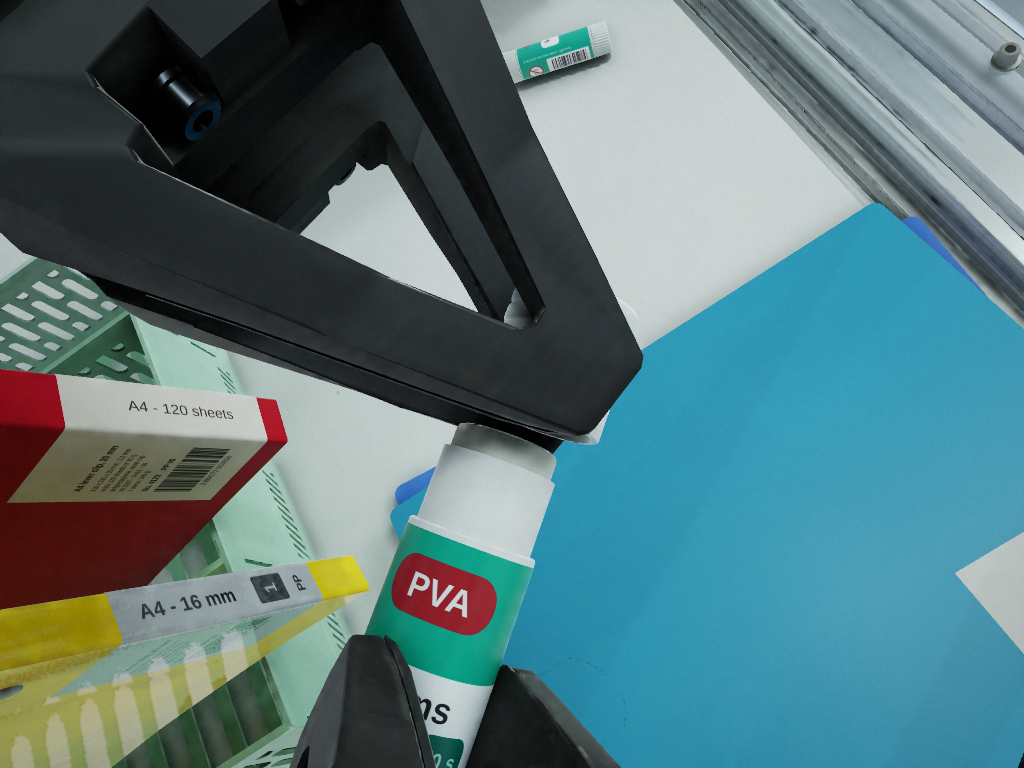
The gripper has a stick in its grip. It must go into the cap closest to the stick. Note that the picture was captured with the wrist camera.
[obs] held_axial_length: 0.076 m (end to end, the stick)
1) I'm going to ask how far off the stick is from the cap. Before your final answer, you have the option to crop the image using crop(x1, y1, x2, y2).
crop(200, 258, 710, 768)
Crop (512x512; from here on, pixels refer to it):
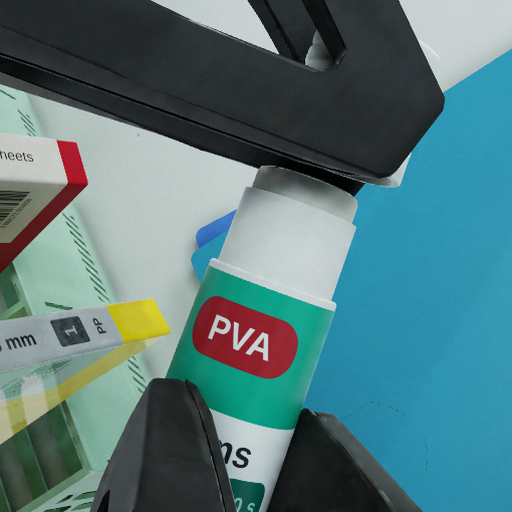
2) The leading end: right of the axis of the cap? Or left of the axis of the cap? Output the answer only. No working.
left
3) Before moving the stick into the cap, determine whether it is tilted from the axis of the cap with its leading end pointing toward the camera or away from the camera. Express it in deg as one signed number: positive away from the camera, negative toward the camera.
0
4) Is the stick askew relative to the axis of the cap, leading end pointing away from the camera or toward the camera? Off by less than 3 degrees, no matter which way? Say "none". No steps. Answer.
none
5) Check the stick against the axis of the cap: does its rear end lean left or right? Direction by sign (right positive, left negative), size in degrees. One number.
0
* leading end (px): [309, 182]
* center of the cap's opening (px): [336, 164]
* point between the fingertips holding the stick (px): [220, 432]
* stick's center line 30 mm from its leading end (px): [237, 381]
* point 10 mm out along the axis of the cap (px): [313, 227]
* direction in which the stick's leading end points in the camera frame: [0.34, -0.92, 0.19]
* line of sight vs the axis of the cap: 81 degrees
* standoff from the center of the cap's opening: 4 mm
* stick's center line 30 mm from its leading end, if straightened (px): [236, 381]
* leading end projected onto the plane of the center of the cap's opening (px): [318, 158]
